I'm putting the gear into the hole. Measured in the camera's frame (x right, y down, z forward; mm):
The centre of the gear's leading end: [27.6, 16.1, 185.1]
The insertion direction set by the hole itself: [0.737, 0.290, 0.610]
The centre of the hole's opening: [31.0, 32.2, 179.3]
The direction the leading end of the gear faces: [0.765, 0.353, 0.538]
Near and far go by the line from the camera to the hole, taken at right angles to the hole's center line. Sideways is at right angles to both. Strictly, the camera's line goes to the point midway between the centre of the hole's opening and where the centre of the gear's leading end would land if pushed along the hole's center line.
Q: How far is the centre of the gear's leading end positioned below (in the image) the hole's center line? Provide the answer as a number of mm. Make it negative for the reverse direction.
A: -14.6

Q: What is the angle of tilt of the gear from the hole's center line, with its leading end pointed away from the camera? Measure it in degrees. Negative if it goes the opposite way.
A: -5

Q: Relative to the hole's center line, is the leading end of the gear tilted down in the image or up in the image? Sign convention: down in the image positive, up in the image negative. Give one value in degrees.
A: 3

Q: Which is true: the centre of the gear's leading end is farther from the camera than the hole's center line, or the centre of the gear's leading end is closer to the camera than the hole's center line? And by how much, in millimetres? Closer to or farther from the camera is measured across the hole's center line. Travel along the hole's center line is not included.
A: farther, 8.7 mm
